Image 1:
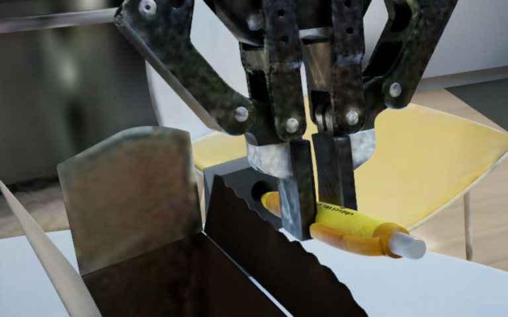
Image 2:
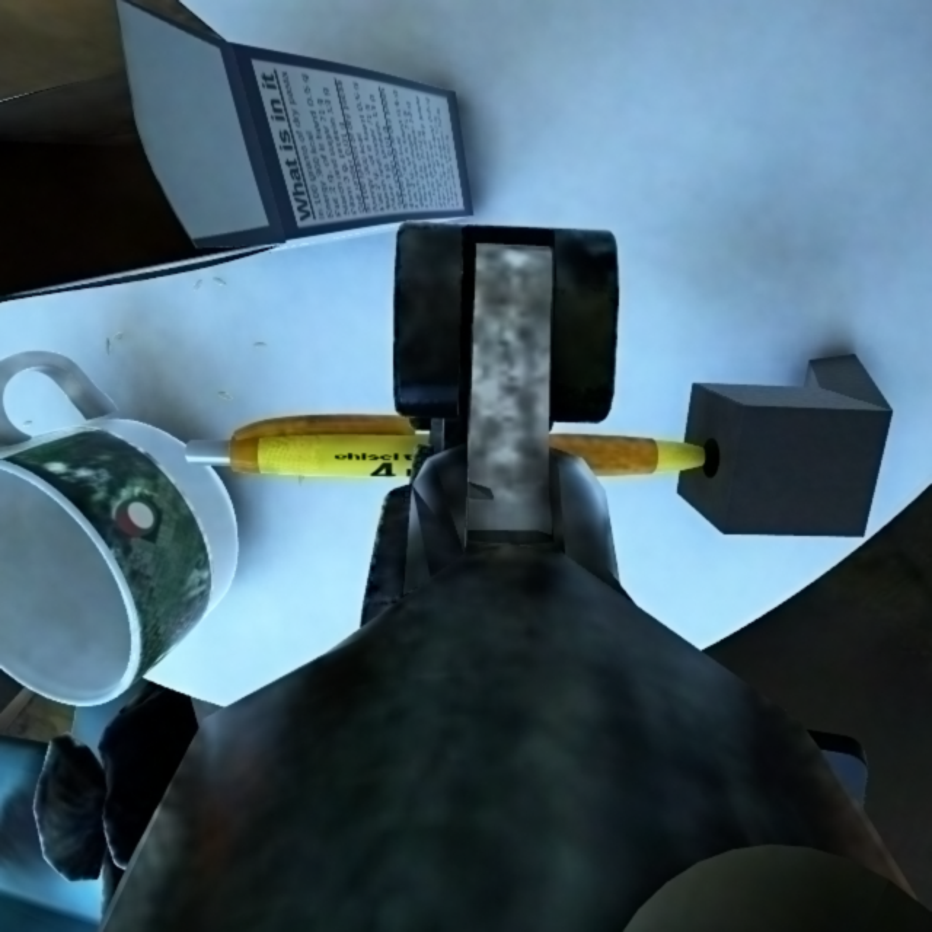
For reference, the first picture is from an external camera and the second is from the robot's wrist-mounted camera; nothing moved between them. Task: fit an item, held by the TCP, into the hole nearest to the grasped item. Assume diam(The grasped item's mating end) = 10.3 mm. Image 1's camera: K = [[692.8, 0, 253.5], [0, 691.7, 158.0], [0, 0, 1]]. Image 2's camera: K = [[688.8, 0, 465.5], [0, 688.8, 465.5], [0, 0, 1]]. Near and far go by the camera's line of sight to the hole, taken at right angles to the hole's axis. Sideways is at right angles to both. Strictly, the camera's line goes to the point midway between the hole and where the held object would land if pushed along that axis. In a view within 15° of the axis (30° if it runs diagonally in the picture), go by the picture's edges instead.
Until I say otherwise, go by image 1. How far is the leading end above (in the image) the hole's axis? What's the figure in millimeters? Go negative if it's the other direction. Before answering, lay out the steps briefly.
Leading end at [265, 199], hole at [262, 192]
Gap along the axis ≈ 0.6 mm
Pushed straight in, it lands at [265, 198]
Its miss has a component of 5.2 px toward the bottom of the picture
Scale that way ≈ 2.11 px/mm
Offset = 5.2 / 2.11 = 2.5 mm
=> -2.5
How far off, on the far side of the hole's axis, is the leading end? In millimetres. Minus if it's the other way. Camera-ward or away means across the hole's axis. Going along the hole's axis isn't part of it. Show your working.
Image 1: leading end at [265, 199], hole at [262, 192]
Image 2: leading end at [702, 456], hole at [710, 458]
Let g be the gap along the axis, d the offset away from image 1's camera, and s the offset downward in image 1
s ≈ 2.5 mm
In image 1 it looks 2.7 mm out along the axis: 0.32 g + 0.95 d - 0.01 s = 2.7
In image 2 it looks 2.0 mm out along the axis: 0.91 g + 0.33 d + 0.24 s = 2.0
Solving: g = 0.6 mm, d = 2.7 mm
=> 2.7
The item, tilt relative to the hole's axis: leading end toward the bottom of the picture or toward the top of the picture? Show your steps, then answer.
Leading end at [265, 199]
50 mm back along its center line: [304, 211]
If it were straight, that would be at [302, 214]
The difference has a component of 3.5 px toward the top of the picture
At about 2.47 px/mm, that's 3.5 / 2.47 = 1.4 mm
Its tail end leans asin(1.4 / 50) = 2° that way, so its leading end points toward the bottom of the picture
=> down
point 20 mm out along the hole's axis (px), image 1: [275, 197]
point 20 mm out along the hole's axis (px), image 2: [639, 455]
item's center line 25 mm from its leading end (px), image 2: [615, 456]
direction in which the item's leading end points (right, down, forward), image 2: [1.00, 0.00, 0.09]
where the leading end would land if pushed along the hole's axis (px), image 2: [704, 456]
